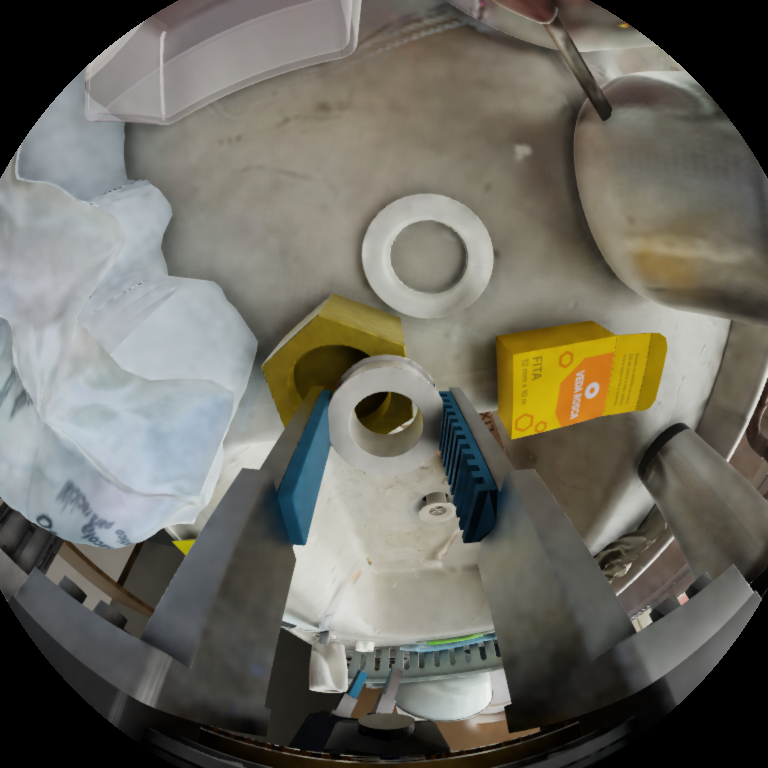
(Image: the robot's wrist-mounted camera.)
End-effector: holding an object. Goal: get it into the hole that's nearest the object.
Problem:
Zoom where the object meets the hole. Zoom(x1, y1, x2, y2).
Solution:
zoom(180, 260, 560, 640)
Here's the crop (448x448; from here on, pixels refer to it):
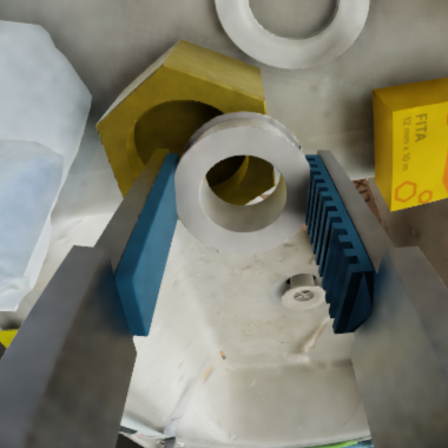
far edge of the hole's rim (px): (183, 205)
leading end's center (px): (242, 172)
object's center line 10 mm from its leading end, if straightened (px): (243, 192)
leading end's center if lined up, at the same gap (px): (184, 164)
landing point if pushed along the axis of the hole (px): (242, 164)
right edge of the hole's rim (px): (247, 165)

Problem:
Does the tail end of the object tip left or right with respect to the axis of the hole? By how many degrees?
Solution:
1° left

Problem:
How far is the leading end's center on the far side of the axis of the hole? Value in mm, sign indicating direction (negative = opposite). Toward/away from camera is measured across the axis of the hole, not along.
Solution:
0.0
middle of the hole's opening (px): (186, 157)
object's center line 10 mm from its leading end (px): (243, 186)
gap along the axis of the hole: 4.0 mm
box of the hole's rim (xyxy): [126, 100, 248, 205]
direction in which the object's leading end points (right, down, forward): [0.00, -0.33, 0.95]

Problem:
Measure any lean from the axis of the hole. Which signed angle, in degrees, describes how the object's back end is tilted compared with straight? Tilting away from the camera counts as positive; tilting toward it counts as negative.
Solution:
-11°
